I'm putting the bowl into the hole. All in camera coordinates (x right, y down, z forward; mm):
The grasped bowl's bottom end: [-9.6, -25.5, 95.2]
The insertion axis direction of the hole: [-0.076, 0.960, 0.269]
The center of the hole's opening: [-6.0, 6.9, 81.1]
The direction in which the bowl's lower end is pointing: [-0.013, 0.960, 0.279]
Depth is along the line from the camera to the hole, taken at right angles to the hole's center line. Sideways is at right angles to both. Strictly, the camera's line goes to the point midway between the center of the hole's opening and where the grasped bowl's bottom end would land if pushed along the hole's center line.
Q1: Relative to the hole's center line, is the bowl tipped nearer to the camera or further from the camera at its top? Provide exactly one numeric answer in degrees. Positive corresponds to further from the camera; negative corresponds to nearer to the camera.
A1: 0
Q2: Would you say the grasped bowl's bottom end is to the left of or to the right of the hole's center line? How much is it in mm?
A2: left, 4.0 mm
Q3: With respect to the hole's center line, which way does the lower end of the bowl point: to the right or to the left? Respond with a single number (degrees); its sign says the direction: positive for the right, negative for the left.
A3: +4
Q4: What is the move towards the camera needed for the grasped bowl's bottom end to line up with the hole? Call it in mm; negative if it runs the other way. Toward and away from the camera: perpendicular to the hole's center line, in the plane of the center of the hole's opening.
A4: +22.7
